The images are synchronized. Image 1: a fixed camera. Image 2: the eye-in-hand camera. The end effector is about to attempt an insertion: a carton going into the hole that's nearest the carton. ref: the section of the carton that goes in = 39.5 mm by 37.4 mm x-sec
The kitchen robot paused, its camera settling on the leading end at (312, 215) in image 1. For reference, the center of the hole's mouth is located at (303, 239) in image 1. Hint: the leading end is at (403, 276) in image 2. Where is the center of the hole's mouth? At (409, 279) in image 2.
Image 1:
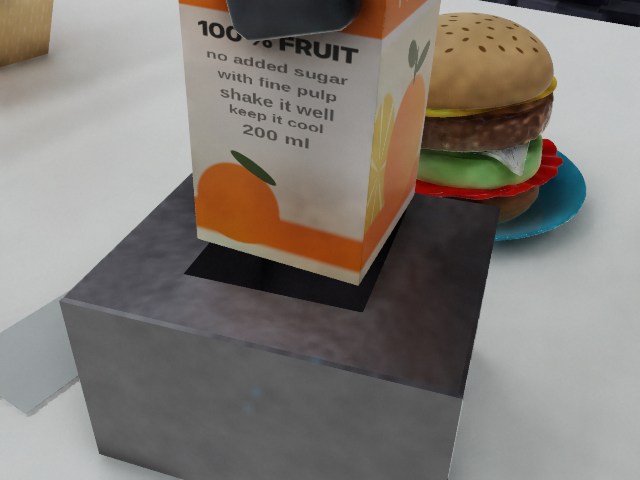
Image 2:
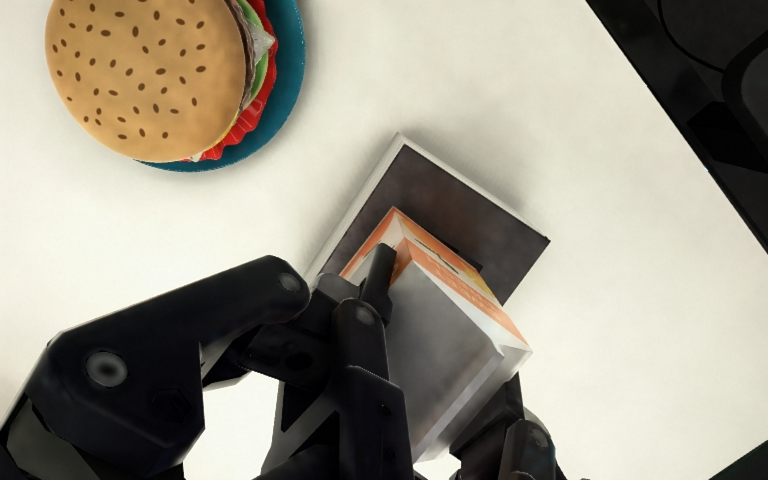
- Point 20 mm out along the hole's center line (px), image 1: (303, 161)
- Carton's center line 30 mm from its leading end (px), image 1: (319, 90)
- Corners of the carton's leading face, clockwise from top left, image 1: (196, 238), (276, 161), (414, 195), (359, 286)
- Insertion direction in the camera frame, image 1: [-0.01, 0.83, 0.56]
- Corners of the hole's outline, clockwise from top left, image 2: (393, 208), (484, 266), (425, 347), (335, 293)
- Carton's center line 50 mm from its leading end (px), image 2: (418, 324)
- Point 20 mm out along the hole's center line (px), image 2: (414, 298)
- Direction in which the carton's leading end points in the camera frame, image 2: [-0.06, -0.22, 0.97]
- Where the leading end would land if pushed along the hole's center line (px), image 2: (403, 273)
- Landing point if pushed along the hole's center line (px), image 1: (312, 232)
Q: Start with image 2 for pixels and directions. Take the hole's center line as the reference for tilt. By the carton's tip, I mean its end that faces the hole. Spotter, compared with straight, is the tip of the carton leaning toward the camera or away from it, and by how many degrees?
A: Away from the camera, 2°
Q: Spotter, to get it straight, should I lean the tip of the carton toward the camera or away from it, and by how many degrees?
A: Toward the camera, 2°
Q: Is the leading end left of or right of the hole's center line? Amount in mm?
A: Left, 1.9 mm
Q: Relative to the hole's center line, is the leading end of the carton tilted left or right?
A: Left
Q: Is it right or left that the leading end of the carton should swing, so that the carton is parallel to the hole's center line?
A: Right
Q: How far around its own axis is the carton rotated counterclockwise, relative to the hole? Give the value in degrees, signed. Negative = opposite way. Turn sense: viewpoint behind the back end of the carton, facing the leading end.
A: -5
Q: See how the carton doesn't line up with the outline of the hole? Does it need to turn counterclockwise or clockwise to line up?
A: counterclockwise
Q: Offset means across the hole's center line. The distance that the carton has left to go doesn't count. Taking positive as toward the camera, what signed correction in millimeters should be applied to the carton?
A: -3.3 mm
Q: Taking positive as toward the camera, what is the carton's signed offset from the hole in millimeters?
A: +3.3 mm
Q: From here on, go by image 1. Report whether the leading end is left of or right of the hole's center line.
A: Right
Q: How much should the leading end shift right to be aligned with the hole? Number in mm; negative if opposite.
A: -2.0
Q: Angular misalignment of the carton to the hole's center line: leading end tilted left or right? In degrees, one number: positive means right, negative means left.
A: -2
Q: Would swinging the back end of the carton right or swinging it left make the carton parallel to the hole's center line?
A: Left
